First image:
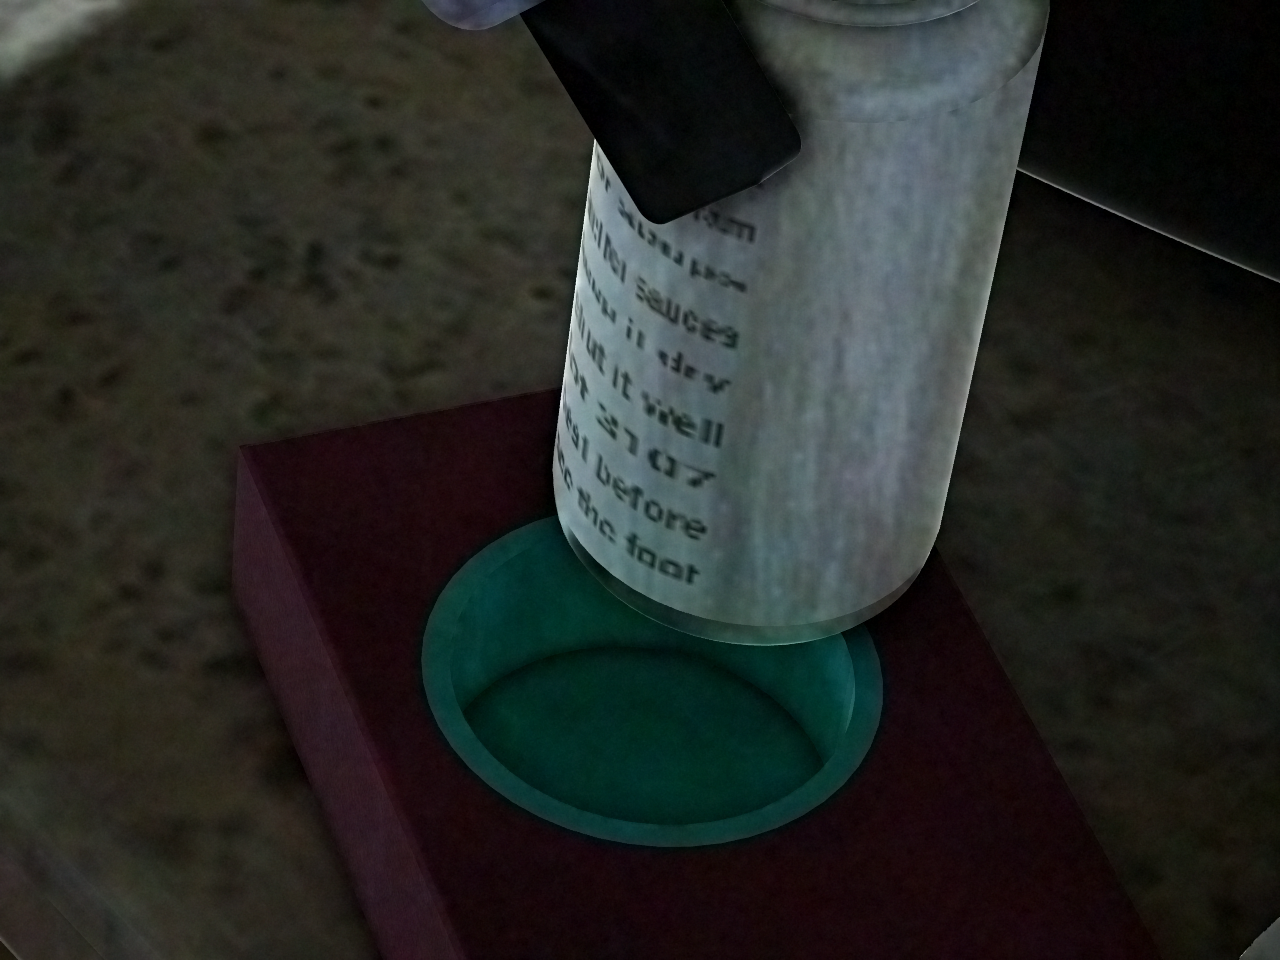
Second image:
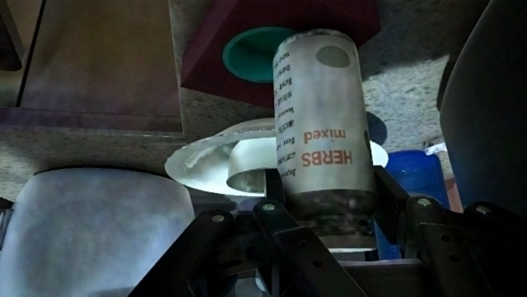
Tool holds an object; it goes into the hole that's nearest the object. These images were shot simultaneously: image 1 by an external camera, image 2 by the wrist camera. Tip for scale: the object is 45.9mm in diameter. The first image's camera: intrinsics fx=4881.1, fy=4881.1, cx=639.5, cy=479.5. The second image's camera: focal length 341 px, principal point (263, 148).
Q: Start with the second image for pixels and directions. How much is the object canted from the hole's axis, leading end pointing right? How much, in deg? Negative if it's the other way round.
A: 0
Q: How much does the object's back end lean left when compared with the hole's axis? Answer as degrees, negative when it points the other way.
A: 0
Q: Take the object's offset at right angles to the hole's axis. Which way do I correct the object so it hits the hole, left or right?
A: left
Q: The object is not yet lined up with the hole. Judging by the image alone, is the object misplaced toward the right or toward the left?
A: Toward the right
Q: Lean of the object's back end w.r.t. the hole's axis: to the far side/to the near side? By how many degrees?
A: 1° to the far side
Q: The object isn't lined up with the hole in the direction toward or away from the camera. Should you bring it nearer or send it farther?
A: Farther
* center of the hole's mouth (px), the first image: (653, 670)
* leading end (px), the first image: (742, 517)
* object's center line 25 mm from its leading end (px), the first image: (768, 365)
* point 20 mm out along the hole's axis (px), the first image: (670, 548)
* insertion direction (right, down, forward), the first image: [-0.10, 0.71, 0.70]
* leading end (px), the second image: (313, 52)
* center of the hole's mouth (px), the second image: (268, 58)
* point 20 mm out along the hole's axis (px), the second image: (270, 88)
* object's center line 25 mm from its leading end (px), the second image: (317, 92)
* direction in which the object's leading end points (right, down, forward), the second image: [-0.02, -0.94, 0.34]
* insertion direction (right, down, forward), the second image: [-0.03, -0.94, 0.35]
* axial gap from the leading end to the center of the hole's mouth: 2.1 mm
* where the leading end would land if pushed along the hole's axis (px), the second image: (313, 49)
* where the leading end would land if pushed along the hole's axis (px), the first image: (740, 529)
